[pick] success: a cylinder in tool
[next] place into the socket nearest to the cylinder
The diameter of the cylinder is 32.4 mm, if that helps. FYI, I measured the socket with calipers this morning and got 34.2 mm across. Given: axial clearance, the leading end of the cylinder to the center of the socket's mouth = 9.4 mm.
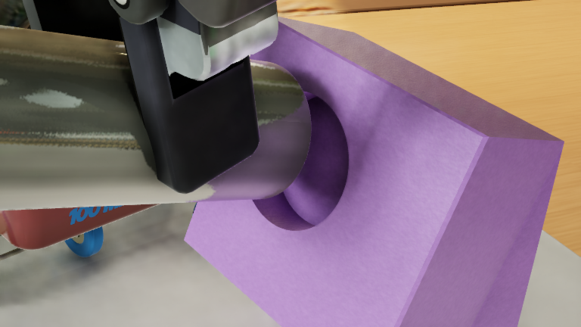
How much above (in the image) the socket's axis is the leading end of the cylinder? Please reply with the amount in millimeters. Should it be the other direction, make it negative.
+7.0
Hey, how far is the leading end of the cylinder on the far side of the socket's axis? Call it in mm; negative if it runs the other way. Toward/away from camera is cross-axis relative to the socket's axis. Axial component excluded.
+2.2
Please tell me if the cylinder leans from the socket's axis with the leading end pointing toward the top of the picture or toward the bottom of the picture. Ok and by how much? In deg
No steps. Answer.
0 degrees
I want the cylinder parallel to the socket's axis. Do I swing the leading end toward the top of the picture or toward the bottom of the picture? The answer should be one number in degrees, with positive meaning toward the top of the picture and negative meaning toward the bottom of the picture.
0
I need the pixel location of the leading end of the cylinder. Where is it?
(260, 130)
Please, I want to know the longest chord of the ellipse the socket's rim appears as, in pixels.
140 px
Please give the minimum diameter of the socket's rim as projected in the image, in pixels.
105 px
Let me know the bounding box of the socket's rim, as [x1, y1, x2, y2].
[243, 91, 348, 230]
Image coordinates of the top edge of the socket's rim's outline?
(295, 90)
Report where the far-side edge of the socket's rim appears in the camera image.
(243, 158)
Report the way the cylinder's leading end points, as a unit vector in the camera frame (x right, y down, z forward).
[0.67, 0.00, 0.74]
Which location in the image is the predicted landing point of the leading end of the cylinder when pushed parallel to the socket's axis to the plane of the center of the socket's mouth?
(287, 131)
